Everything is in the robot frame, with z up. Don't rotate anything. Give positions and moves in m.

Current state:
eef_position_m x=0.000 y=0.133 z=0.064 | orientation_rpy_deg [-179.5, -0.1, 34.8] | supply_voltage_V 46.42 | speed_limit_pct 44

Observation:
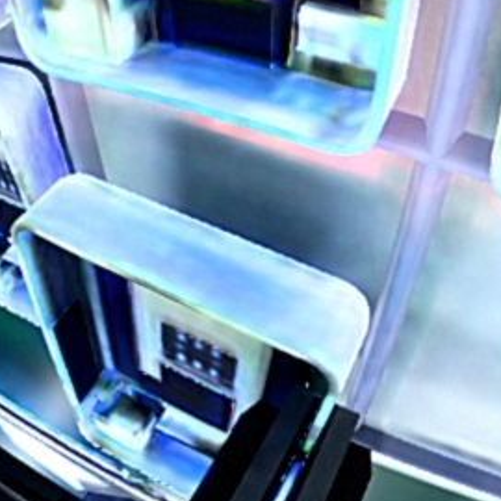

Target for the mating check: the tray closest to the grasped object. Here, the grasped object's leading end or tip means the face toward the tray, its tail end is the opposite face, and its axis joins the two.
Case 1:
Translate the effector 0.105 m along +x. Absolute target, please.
x=0.105 y=0.133 z=0.064
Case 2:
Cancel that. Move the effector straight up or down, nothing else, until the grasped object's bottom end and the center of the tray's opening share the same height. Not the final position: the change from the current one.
x=0.000 y=0.000 z=-0.019
